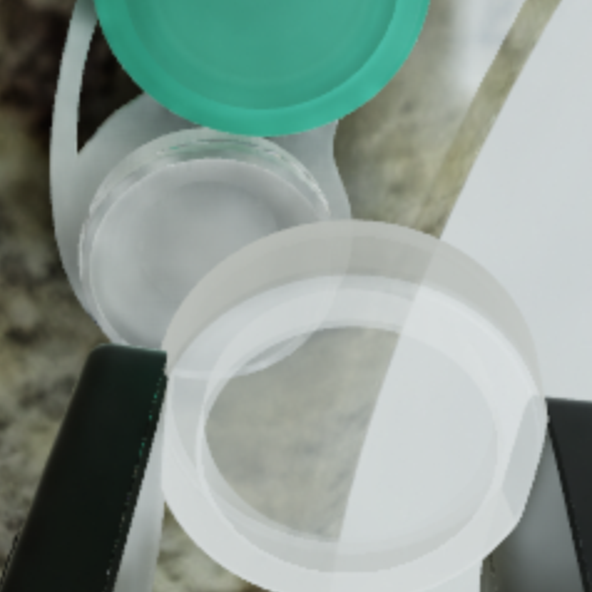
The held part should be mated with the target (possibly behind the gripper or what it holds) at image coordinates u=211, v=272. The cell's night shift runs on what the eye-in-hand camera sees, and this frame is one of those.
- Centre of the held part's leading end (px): (348, 400)
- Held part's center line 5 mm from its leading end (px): (349, 432)
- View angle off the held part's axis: 30°
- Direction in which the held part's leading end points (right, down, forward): [0.00, -0.32, 0.95]
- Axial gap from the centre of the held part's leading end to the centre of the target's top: 24.5 mm
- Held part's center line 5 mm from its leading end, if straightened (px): (358, 437)
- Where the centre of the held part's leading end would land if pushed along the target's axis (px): (308, 262)
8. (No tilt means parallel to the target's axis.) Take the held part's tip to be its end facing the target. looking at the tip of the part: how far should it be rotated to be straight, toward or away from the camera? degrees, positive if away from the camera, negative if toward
-7°
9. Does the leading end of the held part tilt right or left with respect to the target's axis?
Right
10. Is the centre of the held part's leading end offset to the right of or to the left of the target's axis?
Right
